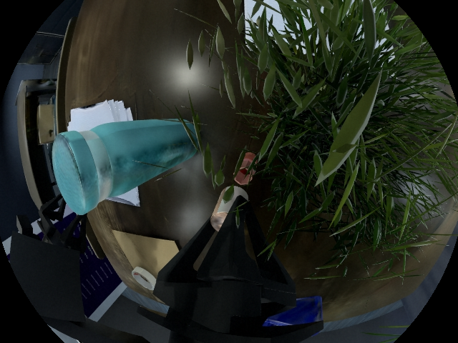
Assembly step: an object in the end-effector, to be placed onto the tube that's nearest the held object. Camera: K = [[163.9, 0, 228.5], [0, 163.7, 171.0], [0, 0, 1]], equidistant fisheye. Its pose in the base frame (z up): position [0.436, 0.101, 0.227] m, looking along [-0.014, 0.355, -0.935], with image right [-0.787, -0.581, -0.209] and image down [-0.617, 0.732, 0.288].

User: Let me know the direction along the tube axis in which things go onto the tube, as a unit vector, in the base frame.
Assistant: [0.00, 0.00, -1.00]

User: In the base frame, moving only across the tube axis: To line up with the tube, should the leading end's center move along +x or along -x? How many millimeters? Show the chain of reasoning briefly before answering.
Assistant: Move right ≈ -0.4 mm, along [-0.96, -0.29, 0.00]
Move to the far side ≈ -11.6 mm, along [-0.29, 0.96, 0.00]
x: -0.4 × -0.96 + -11.6 × -0.29 = 3.7 mm
Final answer: +x, 3.7 mm

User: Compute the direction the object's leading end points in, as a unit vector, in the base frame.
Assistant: [0.12, -0.15, -0.98]

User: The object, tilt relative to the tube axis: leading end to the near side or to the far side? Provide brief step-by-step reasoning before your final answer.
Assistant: If it were straight, the object would be seen about 28° from end-on
It's seen about 38° from end-on
Its rear end leans 38 - 28 = 10° to the far side, so its leading end points to the near side
Final answer: near side

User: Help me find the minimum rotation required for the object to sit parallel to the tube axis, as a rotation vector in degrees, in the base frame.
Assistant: [9, 7, 0]

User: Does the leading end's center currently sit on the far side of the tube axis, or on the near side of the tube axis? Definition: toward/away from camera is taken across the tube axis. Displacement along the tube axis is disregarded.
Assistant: far side
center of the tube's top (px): (242, 176)
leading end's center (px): (234, 197)
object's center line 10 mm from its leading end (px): (232, 203)
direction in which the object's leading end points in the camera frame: [0.20, -0.47, 0.86]
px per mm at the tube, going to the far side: 0.9
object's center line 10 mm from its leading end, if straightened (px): (232, 202)
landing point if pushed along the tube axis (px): (239, 185)
